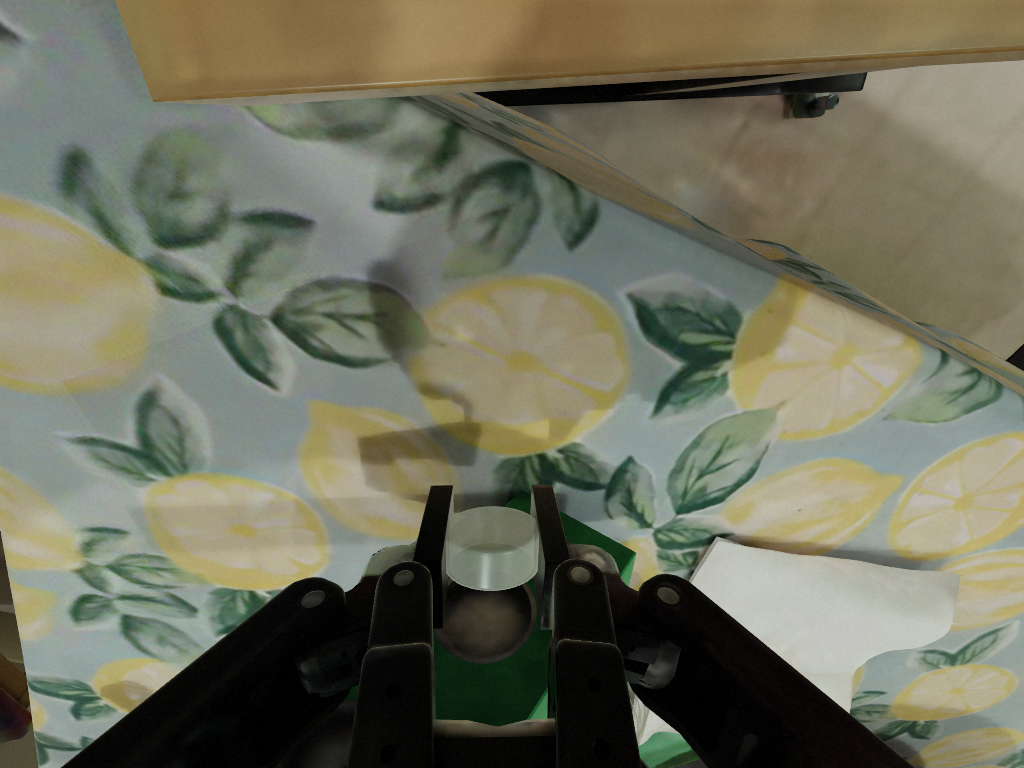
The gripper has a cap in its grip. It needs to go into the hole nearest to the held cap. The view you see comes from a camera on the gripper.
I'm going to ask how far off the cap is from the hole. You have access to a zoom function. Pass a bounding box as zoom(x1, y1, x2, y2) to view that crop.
zoom(330, 478, 620, 768)
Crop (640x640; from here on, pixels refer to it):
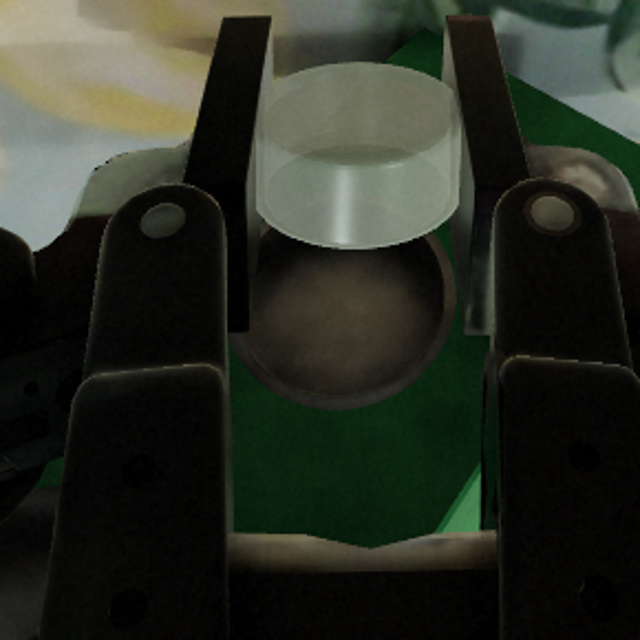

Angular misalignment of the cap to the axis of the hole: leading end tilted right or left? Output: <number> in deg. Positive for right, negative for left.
-1

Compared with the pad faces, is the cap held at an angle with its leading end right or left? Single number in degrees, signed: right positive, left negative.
1

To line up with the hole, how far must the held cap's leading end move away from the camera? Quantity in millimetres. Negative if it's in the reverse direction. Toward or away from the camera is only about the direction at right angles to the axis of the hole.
4.1

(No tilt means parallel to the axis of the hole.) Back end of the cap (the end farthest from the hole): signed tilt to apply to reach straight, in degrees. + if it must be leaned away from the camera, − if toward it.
-22°

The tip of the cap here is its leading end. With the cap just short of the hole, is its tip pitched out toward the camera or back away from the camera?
Out toward the camera

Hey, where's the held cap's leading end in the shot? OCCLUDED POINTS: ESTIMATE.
(357, 190)

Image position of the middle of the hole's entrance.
(340, 289)

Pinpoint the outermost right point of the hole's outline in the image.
(444, 285)

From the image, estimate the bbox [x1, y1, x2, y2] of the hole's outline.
[235, 200, 444, 397]

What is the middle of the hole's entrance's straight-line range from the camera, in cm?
16.5 cm

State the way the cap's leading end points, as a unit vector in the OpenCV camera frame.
[-0.01, 0.99, 0.14]

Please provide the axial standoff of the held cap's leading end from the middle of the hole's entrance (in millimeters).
27.6 mm

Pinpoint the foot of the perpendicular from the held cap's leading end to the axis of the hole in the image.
(338, 164)

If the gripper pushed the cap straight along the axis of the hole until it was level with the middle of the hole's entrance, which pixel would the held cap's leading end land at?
(358, 315)

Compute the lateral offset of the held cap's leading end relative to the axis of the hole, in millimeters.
4.8 mm
